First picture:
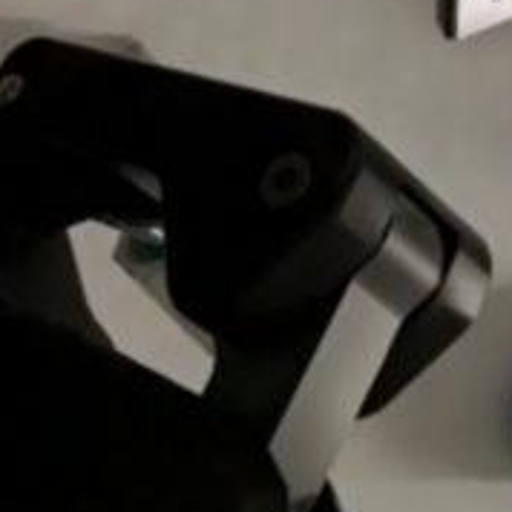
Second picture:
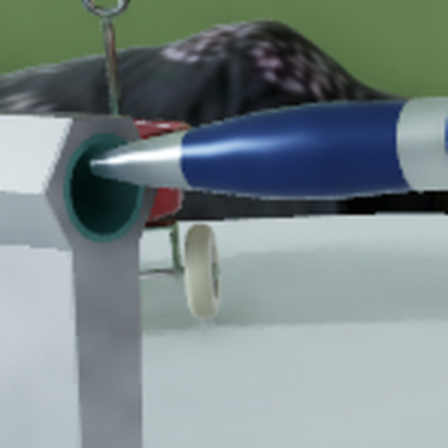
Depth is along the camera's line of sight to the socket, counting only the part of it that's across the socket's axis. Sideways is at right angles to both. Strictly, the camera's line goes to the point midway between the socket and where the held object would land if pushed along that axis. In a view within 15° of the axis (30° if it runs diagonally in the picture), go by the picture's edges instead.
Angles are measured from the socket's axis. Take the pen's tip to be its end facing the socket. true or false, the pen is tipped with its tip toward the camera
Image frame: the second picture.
true
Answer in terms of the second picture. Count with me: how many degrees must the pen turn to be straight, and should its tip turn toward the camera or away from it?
7 degrees, away from the camera.
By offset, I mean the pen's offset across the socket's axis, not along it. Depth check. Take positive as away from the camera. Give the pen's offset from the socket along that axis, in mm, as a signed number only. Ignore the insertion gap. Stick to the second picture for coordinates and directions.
-2.3
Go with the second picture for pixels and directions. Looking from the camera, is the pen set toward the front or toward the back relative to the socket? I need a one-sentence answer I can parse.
It is set toward the front.
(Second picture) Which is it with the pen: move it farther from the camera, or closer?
Move it farther from the camera, 2.3 mm.
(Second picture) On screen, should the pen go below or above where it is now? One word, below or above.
below
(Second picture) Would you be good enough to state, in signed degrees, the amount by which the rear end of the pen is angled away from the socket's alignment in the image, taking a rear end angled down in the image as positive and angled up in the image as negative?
-7°
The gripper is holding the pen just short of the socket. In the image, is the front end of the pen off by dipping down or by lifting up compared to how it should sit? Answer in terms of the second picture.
down
